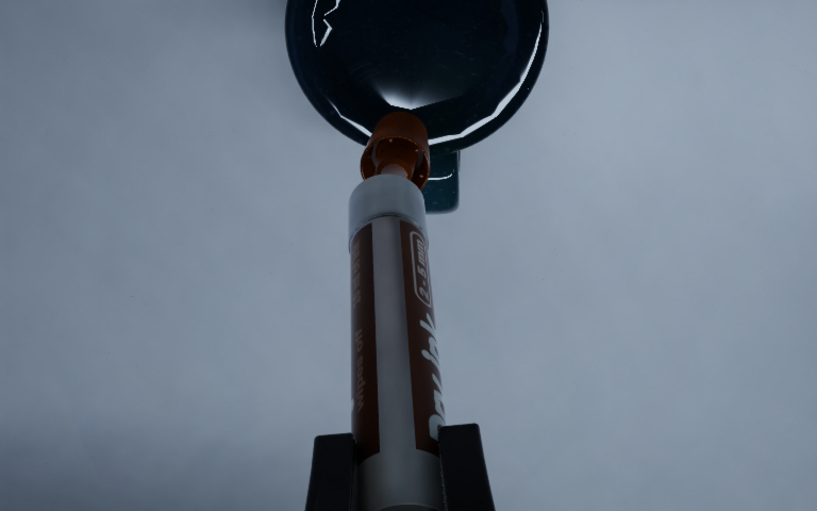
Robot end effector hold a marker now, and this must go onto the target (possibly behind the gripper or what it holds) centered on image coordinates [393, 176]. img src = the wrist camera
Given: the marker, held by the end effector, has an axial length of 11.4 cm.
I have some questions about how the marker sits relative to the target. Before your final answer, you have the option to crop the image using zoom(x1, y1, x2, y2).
zoom(260, 120, 430, 290)
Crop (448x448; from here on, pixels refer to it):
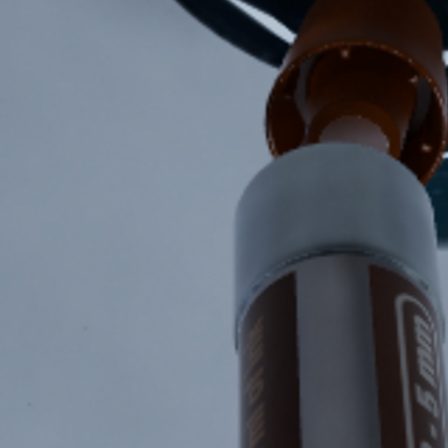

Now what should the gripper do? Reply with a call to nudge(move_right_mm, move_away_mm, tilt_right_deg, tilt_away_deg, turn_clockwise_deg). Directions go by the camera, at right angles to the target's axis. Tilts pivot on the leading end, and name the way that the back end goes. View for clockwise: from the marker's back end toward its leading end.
nudge(0.3, -0.2, -8, -10, 0)

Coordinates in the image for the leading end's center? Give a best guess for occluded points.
(333, 224)

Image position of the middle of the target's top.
(352, 149)

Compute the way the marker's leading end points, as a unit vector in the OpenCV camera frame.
[-0.05, -0.62, 0.78]

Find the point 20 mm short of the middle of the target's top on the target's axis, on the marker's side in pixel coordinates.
(334, 237)

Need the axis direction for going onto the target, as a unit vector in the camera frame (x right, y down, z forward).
[0.06, -0.46, 0.89]

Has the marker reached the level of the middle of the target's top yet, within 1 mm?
No

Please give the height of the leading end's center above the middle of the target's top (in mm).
17.1

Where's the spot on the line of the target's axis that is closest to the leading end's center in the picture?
(337, 223)

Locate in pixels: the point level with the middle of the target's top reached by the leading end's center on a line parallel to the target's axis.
(348, 149)
